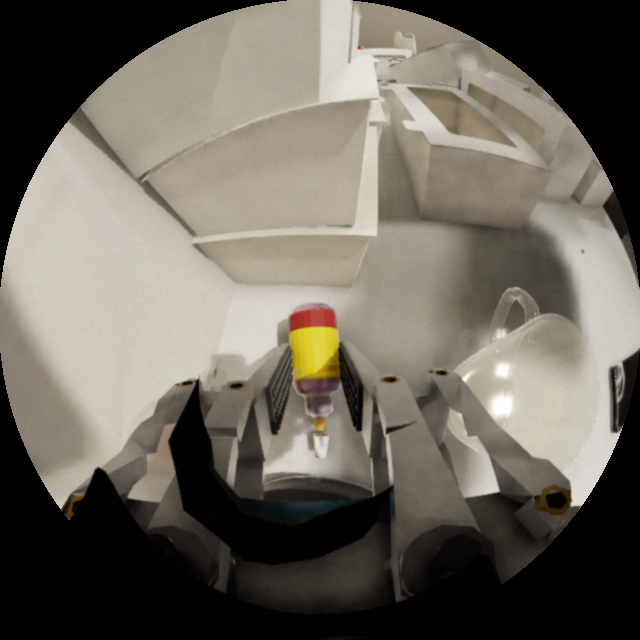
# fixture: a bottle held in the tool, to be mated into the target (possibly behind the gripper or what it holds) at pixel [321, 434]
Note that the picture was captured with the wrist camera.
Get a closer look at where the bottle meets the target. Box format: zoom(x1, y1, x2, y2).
zoom(280, 360, 380, 460)
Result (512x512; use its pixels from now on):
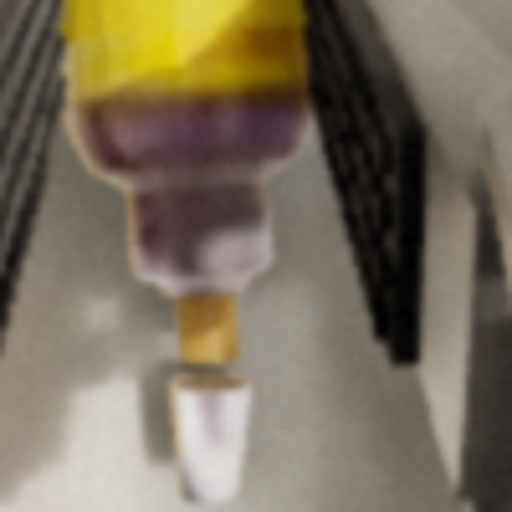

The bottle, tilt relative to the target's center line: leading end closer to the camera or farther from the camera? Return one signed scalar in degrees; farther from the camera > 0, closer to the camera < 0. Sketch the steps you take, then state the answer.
If it were straight, the bottle would be seen about 76° from end-on
It's seen about 78° from end-on
Its back end leans 78 - 76 = 2° farther from the camera, so its leading end points closer to the camera
Final answer: -2

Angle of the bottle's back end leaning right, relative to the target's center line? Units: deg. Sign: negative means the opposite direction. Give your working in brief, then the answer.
Leading end at (210, 357)
30 mm back along its center line: (191, 124)
If it were straight, that would be at (213, 123)
The difference has a component of 22.0 px left
At about 8.05 px/mm, that's 22.0 / 8.05 = 2.7 mm
Its back end leans asin(2.7 / 30) = 5° that way, so its leading end points right
Final answer: -5

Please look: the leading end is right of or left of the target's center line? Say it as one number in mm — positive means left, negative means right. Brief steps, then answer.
Leading end at (210, 357), target at (210, 382)
Gap along the axis ≈ 5.5 mm
Pushed straight in, it lands at (209, 398)
Its miss has a component of 0.6 px left
Scale that way ≈ 7.83 px/mm
Offset = 0.6 / 7.83 = 0.1 mm
Final answer: 0.1

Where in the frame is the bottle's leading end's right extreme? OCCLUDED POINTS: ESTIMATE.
(240, 355)

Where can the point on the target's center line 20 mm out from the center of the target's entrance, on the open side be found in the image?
(212, 237)

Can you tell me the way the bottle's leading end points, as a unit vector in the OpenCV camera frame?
[0.08, 0.95, -0.29]
